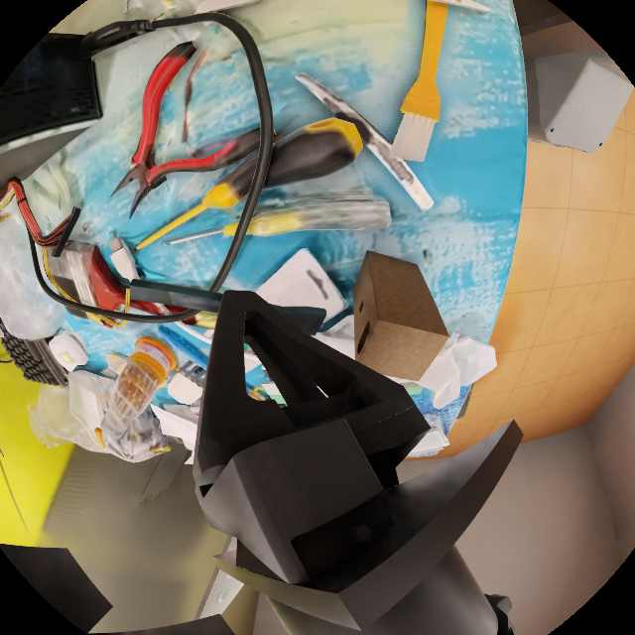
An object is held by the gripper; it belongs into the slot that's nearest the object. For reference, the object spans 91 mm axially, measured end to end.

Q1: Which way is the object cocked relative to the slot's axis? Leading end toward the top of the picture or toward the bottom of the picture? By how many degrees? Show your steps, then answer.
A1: Leading end at (319, 322)
50 mm back along its center line: (220, 306)
If it were straight, that would be at (225, 301)
The difference has a component of 6.3 px toward the bottom of the picture
At about 2.1 px/mm, that's 6.3 / 2.1 = 3.0 mm
Its back end leans asin(3.0 / 50) = 3° that way, so its leading end points toward the top of the picture
So: 3 degrees up

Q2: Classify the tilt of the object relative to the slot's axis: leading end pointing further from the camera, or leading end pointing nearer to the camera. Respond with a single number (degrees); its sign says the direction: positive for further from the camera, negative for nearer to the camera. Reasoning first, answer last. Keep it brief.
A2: If it were straight, the object would be seen about 86° from end-on
It's seen about 62° from end-on
Its back end leans 86 - 62 = 24° nearer to the camera, so its leading end points further from the camera
So: 24

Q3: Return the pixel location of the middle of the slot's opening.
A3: (363, 338)

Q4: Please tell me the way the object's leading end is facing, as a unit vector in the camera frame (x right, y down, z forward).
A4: [0.87, 0.15, 0.47]

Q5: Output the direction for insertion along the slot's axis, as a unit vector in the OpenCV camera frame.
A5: [0.97, 0.22, 0.06]

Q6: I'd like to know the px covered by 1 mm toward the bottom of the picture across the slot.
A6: 1.9

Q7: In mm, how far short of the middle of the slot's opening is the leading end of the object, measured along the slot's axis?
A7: 24.5 mm

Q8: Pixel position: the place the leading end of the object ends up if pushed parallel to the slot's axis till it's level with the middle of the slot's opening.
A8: (365, 332)

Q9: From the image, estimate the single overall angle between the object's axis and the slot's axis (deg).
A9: 24
